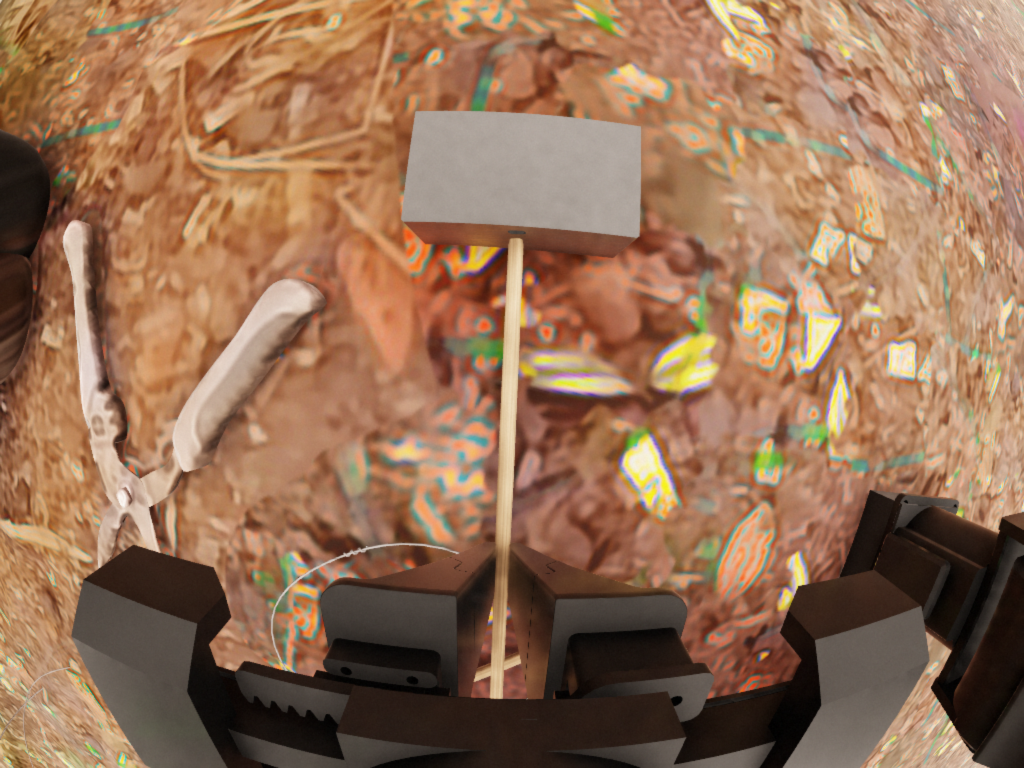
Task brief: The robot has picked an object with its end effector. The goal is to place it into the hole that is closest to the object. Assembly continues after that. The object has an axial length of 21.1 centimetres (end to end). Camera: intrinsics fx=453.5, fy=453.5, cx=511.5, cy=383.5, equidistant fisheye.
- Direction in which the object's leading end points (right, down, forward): [0.04, -1.00, 0.00]
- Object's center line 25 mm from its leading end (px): (512, 311)
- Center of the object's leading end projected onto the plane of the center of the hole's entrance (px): (516, 237)
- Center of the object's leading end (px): (516, 240)
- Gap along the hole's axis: 0.8 mm
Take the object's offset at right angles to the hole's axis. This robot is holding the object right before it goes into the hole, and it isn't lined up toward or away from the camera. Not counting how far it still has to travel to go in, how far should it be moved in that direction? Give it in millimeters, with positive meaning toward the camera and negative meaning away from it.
+7.8 mm
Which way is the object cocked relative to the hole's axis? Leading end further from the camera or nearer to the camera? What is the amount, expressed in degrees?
5.4° further
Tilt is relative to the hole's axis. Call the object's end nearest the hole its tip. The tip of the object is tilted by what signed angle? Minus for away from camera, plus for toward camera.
-5.4°
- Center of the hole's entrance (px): (516, 232)
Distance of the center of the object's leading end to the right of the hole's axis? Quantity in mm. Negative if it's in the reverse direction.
-0.1
